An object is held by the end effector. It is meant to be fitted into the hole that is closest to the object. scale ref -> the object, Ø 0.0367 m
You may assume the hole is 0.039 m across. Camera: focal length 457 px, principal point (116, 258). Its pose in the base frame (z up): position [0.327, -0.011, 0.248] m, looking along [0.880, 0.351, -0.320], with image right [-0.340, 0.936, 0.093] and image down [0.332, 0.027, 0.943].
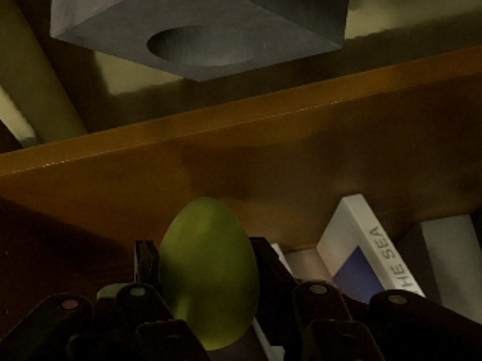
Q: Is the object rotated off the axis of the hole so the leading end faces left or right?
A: left

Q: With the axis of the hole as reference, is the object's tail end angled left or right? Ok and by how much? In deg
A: 4° right

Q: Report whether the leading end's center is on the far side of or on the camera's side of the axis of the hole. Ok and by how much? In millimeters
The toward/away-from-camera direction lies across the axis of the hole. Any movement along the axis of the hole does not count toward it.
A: 7.3 mm to the far side

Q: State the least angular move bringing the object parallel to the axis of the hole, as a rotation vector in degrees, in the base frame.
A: [-6, 18, 3]

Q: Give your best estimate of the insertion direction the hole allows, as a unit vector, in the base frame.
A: [-0.46, 0.00, -0.89]

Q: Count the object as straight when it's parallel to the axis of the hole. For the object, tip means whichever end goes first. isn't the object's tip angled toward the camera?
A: no

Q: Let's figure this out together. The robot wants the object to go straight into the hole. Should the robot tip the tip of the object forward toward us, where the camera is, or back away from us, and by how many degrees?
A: Forward toward us, 19 degrees.

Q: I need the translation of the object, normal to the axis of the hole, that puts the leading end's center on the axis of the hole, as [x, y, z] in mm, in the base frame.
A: [-3.1, -8.5, 1.6]

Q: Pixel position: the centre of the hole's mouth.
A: (204, 48)

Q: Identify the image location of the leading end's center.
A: (206, 198)

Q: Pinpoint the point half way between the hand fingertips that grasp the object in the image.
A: (197, 264)

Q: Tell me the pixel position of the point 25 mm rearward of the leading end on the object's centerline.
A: (205, 266)

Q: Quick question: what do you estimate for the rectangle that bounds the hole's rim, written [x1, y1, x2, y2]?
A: [146, 25, 265, 65]

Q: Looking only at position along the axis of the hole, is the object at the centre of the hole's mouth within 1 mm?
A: no

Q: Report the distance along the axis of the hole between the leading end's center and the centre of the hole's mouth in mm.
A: 49.6 mm

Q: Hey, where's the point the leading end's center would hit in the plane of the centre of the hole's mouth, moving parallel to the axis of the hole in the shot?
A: (220, 55)

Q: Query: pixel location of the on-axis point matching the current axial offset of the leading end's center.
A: (190, 196)
